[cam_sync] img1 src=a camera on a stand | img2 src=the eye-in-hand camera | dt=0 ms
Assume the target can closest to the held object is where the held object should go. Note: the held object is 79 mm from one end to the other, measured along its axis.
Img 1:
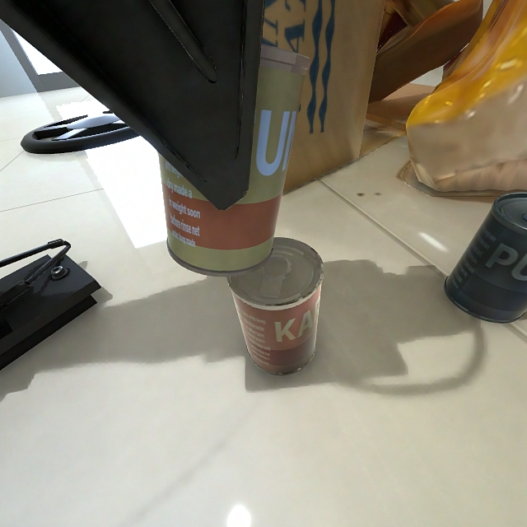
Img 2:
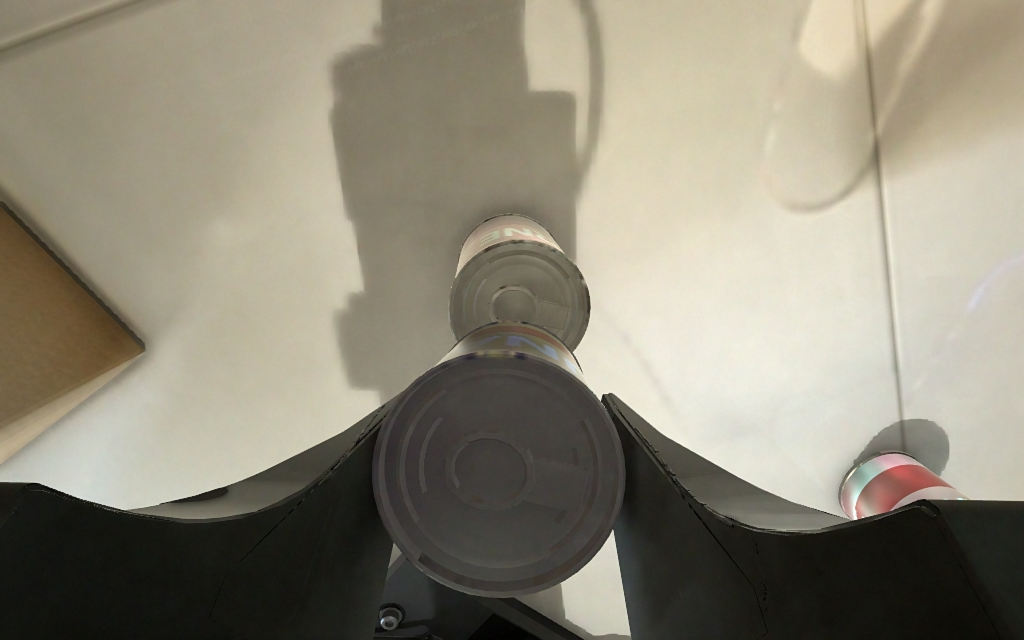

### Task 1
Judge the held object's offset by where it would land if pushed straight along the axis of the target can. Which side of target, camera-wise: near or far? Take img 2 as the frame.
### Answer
Far.
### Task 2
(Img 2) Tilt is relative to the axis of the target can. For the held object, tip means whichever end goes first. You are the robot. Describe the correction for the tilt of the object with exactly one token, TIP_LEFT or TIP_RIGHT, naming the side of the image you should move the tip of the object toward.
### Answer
TIP_LEFT
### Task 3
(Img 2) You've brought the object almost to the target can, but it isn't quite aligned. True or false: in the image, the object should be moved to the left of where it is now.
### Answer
False
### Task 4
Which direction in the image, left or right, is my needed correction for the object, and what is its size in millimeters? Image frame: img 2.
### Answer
Right, 8.3 mm
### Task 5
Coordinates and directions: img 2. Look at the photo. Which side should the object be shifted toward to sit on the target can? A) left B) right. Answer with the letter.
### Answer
B
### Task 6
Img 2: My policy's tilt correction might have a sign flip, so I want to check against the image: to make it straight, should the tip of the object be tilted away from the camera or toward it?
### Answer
The tip should be tilted toward the camera.
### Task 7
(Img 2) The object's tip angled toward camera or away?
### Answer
away
